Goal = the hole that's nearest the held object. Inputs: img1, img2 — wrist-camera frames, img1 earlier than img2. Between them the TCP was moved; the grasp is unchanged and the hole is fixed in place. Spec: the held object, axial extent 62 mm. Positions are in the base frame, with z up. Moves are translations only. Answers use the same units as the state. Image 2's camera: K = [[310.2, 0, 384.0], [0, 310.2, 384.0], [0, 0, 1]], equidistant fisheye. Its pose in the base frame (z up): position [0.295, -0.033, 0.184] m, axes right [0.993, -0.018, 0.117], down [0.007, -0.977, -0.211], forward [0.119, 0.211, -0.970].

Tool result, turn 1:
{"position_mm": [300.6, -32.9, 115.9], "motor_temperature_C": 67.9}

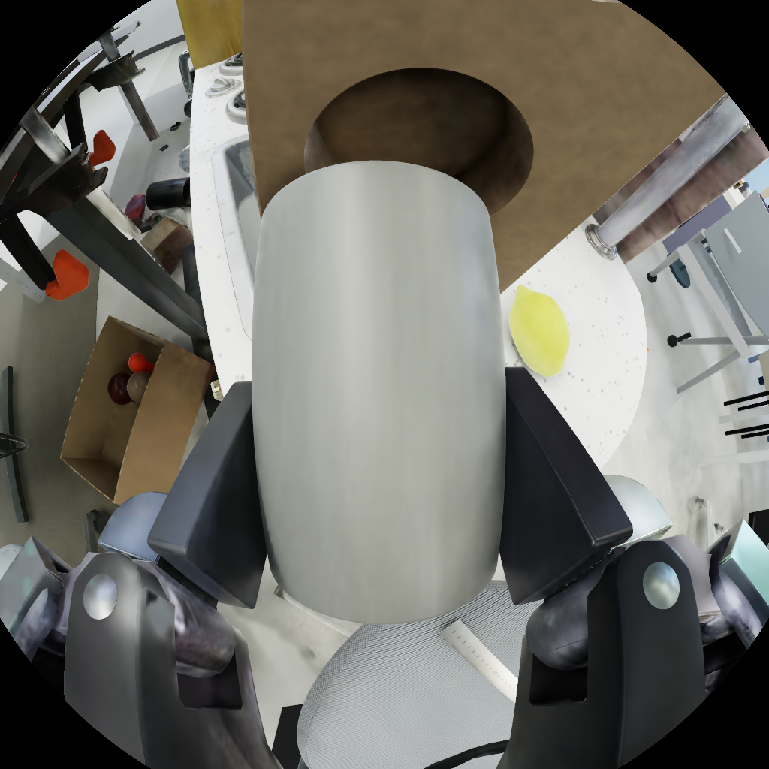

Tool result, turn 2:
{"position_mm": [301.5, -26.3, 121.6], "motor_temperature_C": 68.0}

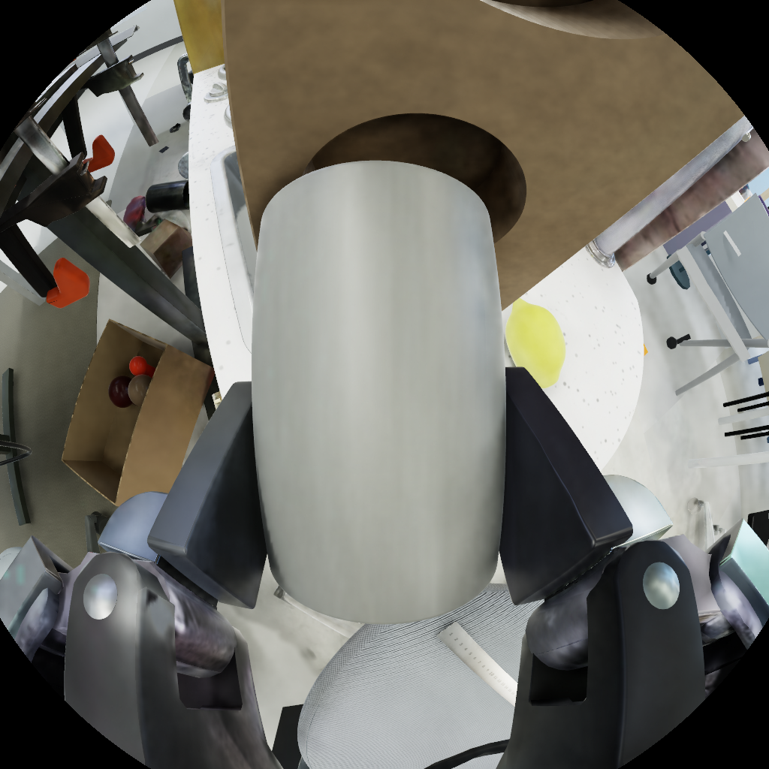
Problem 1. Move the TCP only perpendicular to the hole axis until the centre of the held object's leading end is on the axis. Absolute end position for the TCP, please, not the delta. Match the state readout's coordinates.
[308.7, -26.3, 124.2]

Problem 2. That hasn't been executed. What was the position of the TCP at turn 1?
[300.6, -32.9, 115.9]
